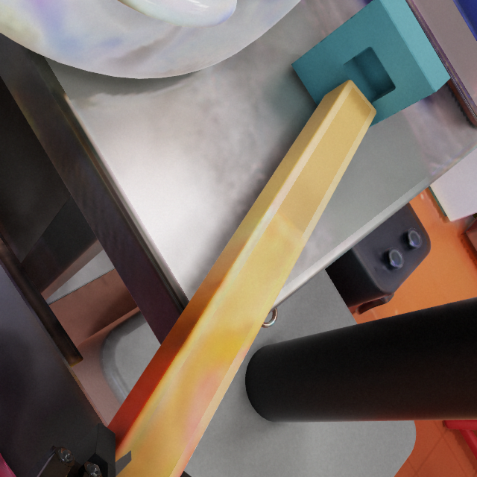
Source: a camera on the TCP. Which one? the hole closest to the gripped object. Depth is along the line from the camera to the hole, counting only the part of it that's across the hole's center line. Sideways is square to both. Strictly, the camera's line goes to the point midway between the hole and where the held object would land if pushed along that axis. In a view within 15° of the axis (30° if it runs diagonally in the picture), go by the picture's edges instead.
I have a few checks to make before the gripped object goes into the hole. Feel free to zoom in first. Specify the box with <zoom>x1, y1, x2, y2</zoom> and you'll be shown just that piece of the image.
<zoom>210, 10, 450, 250</zoom>
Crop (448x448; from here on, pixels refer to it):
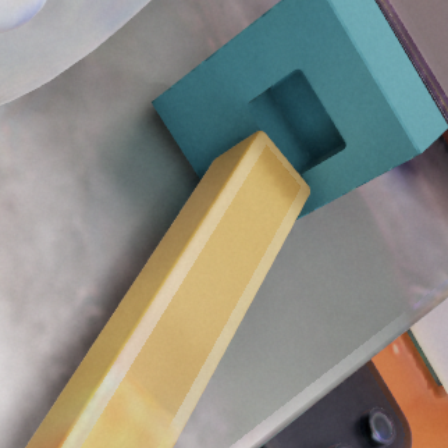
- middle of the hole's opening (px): [295, 125]
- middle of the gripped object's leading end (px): [263, 172]
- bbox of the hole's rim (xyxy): [244, 66, 348, 180]
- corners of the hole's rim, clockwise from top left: [244, 104], [299, 66], [348, 147], [291, 180]
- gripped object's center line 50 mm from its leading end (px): [204, 272]
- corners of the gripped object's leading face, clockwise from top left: [214, 157], [262, 126], [314, 188], [264, 216]
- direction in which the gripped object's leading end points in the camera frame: [0.45, -0.70, 0.55]
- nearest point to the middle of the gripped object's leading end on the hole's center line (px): [290, 129]
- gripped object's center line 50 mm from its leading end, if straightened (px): [177, 241]
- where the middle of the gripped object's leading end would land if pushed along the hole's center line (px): [268, 169]

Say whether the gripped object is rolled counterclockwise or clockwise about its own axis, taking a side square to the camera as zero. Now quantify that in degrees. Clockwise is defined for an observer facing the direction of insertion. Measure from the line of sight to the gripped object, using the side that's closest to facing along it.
clockwise, 24°

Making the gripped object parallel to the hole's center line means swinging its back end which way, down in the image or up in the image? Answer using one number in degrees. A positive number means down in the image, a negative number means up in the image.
-13

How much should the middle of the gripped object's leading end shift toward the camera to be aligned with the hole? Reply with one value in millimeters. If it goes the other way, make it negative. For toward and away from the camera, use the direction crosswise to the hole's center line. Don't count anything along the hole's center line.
16.6

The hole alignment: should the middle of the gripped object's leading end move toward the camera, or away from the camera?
toward

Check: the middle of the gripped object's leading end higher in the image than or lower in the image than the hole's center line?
lower

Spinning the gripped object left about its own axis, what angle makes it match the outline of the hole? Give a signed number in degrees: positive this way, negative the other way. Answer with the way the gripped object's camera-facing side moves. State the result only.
0
